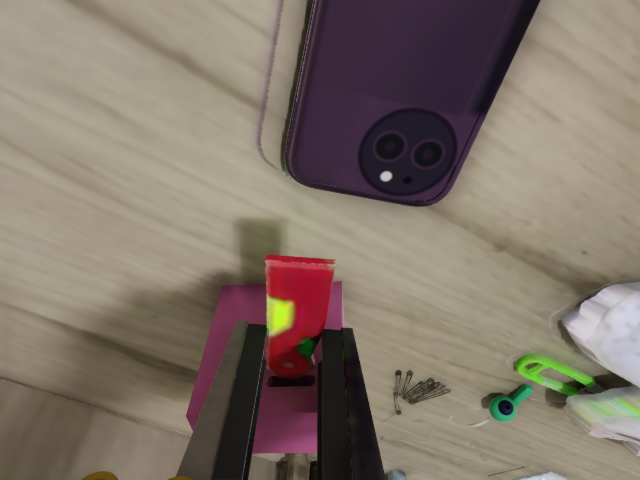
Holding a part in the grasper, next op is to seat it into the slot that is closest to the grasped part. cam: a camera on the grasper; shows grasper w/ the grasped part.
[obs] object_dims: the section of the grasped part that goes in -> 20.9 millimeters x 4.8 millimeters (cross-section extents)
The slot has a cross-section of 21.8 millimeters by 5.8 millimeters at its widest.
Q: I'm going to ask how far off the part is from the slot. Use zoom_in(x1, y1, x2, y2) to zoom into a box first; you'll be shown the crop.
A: zoom_in(210, 230, 440, 460)
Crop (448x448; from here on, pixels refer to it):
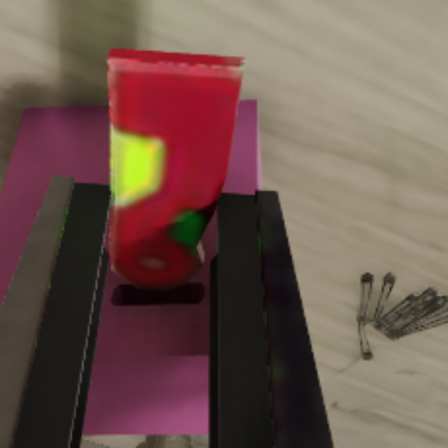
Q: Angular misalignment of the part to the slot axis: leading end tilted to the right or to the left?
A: Left
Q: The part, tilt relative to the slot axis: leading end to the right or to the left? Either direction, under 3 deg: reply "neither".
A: Left
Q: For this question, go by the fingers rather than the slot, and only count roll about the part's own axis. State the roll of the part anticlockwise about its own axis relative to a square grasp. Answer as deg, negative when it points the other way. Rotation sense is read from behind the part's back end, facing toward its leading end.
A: +2
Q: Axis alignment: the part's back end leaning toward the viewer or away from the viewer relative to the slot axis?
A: Toward
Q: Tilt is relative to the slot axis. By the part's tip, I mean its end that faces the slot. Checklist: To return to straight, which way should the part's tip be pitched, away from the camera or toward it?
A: The tip should be pitched 6° toward the camera.
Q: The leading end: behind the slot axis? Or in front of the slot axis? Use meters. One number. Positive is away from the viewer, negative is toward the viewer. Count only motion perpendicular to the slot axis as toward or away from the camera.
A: -0.0016
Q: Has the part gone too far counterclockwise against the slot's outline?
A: Yes
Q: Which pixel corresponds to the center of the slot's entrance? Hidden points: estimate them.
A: [158, 294]
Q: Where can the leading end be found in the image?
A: [154, 283]
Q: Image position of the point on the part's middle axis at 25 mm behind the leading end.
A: [160, 217]
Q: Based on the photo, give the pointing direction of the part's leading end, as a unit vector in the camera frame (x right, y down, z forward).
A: [-0.09, 0.74, 0.67]
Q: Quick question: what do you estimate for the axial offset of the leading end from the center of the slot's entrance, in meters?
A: 0.0064
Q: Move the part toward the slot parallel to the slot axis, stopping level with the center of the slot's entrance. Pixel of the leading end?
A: [157, 300]
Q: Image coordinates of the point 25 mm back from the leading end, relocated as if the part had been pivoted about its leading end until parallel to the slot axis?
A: [139, 210]
